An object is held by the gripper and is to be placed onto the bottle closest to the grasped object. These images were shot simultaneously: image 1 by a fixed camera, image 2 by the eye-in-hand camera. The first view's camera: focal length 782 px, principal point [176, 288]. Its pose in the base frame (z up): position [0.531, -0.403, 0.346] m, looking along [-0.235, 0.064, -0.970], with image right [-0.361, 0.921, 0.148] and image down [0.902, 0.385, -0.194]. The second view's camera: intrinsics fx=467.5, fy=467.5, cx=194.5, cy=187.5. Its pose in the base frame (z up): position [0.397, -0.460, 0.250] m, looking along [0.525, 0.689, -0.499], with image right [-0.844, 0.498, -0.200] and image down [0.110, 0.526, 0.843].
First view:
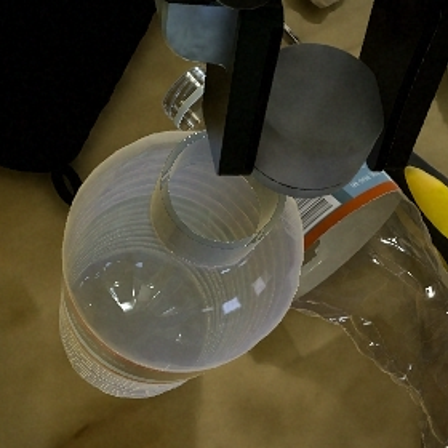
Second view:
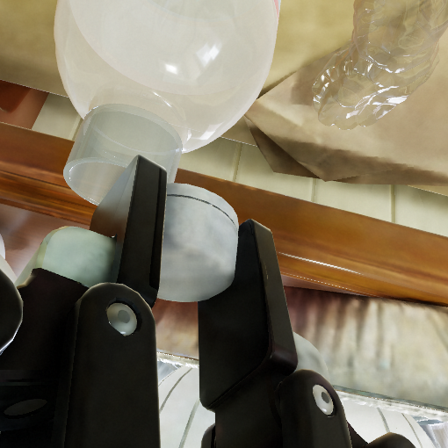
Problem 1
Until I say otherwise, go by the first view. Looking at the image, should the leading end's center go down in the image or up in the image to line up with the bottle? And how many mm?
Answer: down, 9 mm
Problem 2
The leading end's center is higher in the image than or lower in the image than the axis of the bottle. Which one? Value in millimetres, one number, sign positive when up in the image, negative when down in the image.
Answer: 9
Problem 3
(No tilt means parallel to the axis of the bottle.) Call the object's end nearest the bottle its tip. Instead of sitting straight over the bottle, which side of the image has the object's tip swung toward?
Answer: Right
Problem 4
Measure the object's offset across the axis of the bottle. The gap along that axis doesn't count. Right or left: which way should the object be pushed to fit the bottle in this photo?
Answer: It should be pushed to the left.
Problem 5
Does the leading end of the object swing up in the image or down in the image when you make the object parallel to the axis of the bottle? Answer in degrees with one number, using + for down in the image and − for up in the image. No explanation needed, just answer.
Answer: -11.1
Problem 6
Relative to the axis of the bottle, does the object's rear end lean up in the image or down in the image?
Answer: up
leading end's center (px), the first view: [299, 142]
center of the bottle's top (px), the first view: [224, 187]
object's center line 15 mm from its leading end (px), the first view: [319, 97]
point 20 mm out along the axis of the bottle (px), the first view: [248, 151]
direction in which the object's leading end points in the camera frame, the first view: [-0.10, 0.38, 0.92]
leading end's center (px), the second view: [182, 219]
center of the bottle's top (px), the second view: [115, 190]
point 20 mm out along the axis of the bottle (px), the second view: [89, 267]
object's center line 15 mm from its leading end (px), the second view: [173, 274]
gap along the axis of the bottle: 4 mm
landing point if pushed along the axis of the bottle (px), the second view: [185, 206]
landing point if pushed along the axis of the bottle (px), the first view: [294, 148]
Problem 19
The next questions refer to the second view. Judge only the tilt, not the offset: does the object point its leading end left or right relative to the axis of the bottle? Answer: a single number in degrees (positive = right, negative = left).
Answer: -2.4
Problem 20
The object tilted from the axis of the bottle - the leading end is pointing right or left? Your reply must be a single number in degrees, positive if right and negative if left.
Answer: -2.4
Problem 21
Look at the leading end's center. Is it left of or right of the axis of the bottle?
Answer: right
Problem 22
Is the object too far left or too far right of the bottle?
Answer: right
